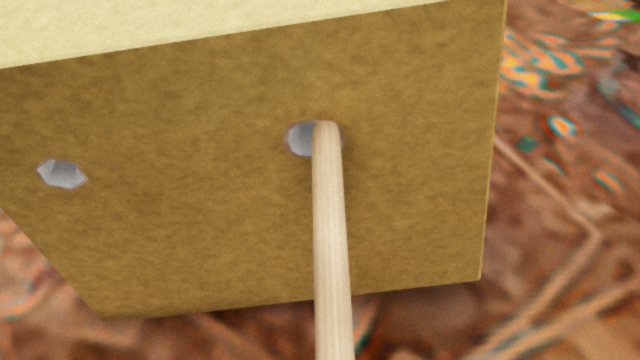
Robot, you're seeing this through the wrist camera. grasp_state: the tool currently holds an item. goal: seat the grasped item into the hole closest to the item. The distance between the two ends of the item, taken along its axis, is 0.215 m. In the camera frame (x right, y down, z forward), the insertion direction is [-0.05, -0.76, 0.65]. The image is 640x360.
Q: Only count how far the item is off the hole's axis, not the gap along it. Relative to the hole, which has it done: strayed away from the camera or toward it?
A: toward

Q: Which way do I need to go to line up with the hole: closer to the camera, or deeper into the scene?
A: Deeper into the scene.

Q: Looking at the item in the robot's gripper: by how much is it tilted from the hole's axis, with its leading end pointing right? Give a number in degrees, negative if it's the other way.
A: 1
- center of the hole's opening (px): (313, 139)
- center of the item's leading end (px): (325, 128)
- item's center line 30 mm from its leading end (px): (331, 267)
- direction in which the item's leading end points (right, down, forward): [-0.02, -0.75, 0.66]

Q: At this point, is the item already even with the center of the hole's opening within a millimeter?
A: yes
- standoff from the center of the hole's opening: 0 mm
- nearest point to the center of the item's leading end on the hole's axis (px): (313, 140)
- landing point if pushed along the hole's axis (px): (325, 127)
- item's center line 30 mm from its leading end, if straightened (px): (335, 267)
